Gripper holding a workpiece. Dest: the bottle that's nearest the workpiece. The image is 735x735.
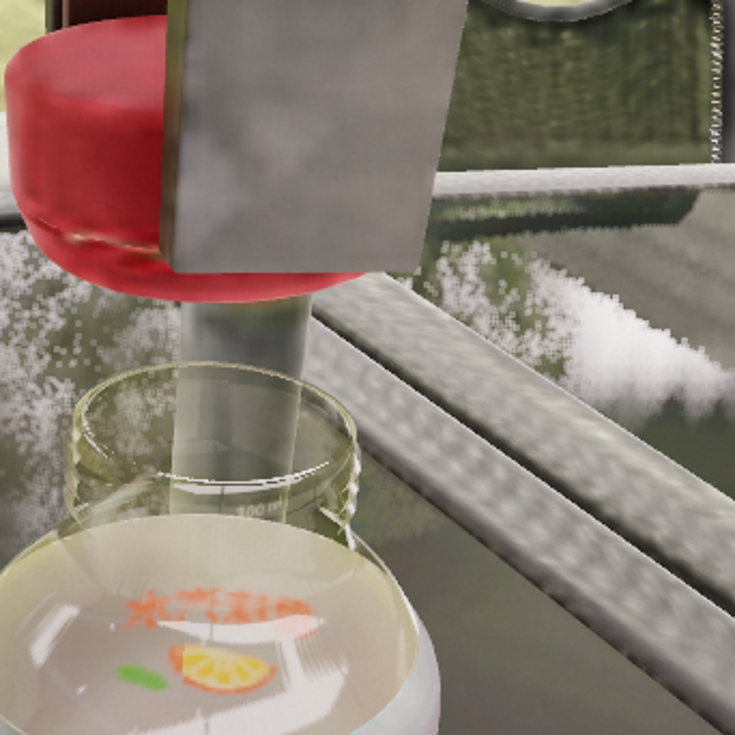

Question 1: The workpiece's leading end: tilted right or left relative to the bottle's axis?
right

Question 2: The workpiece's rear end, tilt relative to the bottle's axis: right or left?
left

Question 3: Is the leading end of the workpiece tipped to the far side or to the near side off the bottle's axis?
far side

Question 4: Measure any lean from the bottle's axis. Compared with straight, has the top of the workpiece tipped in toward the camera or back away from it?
It has tipped 4 degrees in toward the camera.

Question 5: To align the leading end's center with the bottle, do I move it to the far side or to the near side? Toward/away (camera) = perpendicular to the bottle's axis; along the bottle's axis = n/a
near side

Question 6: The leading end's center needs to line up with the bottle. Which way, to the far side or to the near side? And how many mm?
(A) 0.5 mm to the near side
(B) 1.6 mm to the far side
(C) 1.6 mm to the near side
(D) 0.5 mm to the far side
C

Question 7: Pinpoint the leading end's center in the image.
(231, 230)

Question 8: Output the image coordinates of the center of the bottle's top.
(220, 418)

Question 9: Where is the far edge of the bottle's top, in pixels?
(224, 361)

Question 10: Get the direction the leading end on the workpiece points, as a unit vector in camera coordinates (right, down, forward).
[-0.10, 0.84, 0.54]

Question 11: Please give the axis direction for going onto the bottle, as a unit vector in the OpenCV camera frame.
[-0.22, 0.87, 0.44]

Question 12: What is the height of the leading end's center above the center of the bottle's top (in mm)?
21.5 mm

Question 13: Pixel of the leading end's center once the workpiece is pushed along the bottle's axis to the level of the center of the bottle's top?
(219, 412)
